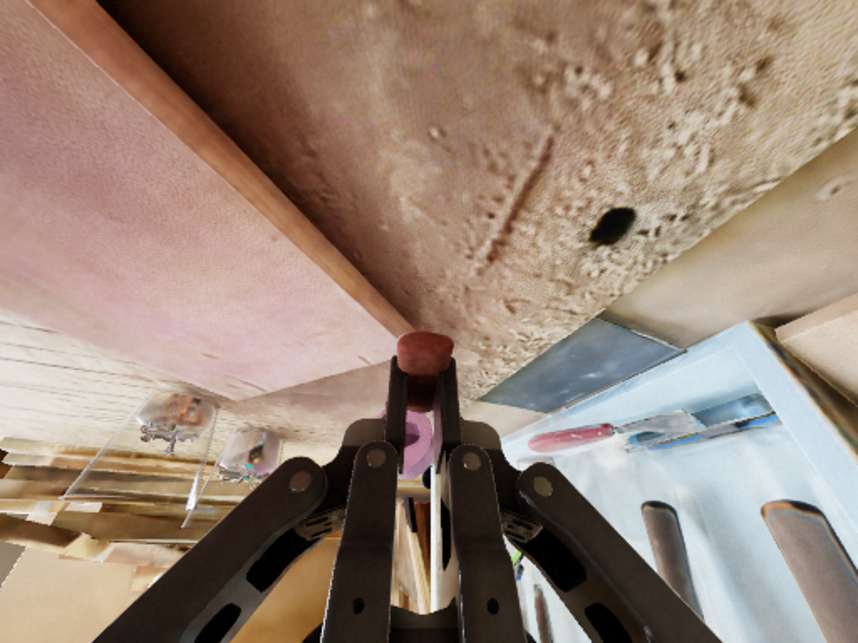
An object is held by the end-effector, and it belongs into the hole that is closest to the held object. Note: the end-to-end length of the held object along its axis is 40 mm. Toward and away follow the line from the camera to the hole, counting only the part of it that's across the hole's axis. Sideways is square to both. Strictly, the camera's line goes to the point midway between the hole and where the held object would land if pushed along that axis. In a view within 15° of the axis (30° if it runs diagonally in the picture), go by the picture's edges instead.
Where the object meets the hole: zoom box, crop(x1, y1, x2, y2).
crop(330, 330, 500, 500)
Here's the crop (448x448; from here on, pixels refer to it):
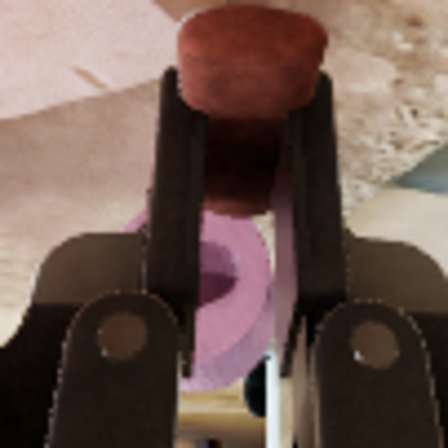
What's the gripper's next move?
Swing the object's back end 10° left and 5° closer to the camera, pivoting on its leading end. Move the object 14 mm left and 9 mm farther from the camera. Then slide it straight in.
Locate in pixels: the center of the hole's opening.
(186, 273)
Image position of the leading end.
(236, 188)
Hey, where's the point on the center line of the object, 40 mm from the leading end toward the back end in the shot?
(253, 31)
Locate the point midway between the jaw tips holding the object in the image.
(242, 107)
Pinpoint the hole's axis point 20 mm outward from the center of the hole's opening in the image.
(172, 244)
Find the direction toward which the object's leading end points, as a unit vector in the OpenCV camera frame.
[-0.08, 0.70, 0.71]
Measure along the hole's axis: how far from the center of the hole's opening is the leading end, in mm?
Can't tell exactly at this size: probably 43 to 64 mm. A closer look would help.
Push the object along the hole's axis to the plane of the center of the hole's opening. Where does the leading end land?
(259, 290)
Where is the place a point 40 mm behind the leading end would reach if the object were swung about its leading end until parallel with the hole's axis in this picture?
(208, 65)
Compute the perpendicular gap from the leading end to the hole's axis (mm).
17 mm
